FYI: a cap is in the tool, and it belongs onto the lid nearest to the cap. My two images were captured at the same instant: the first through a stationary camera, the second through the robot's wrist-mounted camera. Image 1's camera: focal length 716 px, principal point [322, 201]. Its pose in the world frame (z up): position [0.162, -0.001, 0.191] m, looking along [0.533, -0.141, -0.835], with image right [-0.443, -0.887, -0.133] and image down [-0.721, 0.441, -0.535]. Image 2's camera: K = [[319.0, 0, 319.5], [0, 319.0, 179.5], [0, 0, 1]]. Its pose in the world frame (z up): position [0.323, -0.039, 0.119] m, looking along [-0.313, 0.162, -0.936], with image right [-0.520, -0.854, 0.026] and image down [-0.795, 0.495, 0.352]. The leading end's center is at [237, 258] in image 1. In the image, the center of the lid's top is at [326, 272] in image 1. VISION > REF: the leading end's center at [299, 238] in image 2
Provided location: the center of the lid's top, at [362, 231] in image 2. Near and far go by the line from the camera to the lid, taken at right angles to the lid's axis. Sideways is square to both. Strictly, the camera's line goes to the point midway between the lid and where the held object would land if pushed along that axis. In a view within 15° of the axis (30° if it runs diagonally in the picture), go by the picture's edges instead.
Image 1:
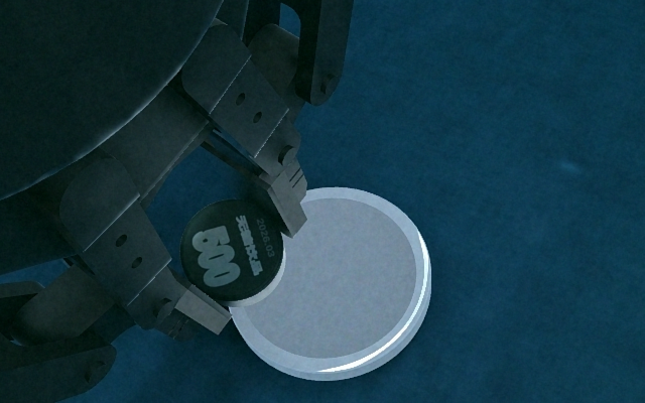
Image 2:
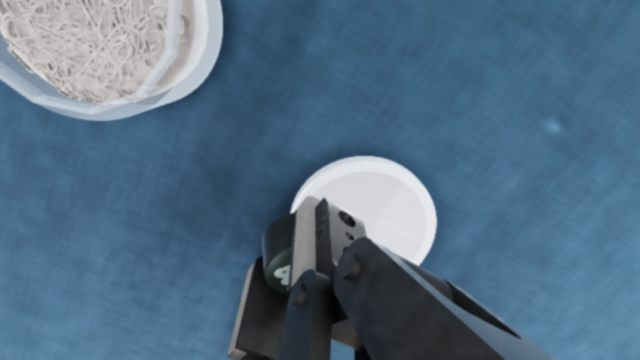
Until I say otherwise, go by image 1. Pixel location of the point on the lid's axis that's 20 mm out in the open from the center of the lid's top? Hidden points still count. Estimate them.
[317, 238]

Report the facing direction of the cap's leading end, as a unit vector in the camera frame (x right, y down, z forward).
[-0.01, 0.26, 0.97]

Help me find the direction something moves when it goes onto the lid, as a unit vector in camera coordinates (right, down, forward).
[0.13, 0.53, 0.83]

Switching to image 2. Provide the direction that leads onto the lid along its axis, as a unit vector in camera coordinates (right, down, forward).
[-0.03, -0.35, 0.94]

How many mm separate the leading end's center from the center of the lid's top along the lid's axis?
5.9 mm

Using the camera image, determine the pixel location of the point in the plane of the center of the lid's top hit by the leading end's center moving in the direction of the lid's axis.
[299, 230]

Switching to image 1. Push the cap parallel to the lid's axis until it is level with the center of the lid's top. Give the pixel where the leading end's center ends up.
[242, 268]

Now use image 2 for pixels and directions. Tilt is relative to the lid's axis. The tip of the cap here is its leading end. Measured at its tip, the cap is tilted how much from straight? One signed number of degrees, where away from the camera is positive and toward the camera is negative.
-18°

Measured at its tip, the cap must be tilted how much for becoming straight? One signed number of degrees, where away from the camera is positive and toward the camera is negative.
+18°

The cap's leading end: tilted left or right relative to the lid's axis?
left

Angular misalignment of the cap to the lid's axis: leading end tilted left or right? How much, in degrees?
left, 7°

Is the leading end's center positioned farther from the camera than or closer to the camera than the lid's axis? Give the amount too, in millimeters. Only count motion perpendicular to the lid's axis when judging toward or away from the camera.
closer, 3.9 mm

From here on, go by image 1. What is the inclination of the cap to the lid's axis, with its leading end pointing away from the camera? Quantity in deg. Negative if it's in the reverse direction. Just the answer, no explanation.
20

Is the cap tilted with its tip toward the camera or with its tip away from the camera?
It's tilted 20° with its tip away from the camera.
